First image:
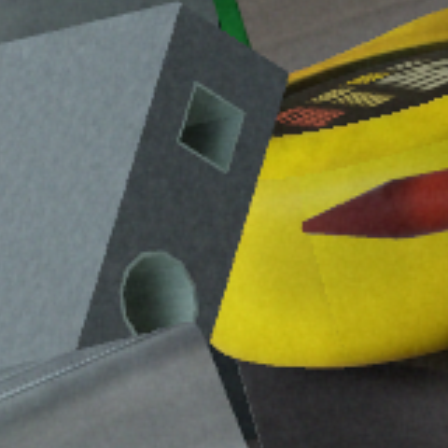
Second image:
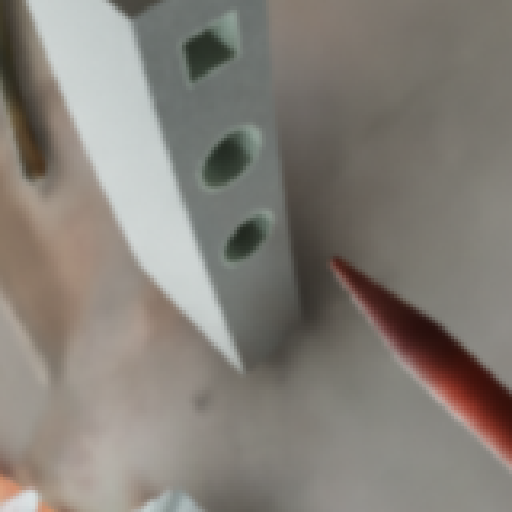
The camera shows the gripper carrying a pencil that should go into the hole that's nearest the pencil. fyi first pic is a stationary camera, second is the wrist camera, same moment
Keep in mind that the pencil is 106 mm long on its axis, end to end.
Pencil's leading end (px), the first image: [303, 227]
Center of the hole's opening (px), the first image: [159, 301]
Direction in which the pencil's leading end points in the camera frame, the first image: [-0.65, 0.11, 0.75]
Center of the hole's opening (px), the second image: [230, 158]
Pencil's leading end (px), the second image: [331, 258]
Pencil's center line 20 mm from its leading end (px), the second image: [434, 356]
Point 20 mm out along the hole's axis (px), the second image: [312, 233]
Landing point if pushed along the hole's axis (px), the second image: [214, 148]
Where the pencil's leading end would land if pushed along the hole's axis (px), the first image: [155, 257]

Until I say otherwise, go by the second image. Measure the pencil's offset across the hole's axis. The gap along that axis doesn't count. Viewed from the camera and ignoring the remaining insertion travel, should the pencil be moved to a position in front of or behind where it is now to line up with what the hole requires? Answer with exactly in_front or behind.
behind

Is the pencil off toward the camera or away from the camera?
toward the camera
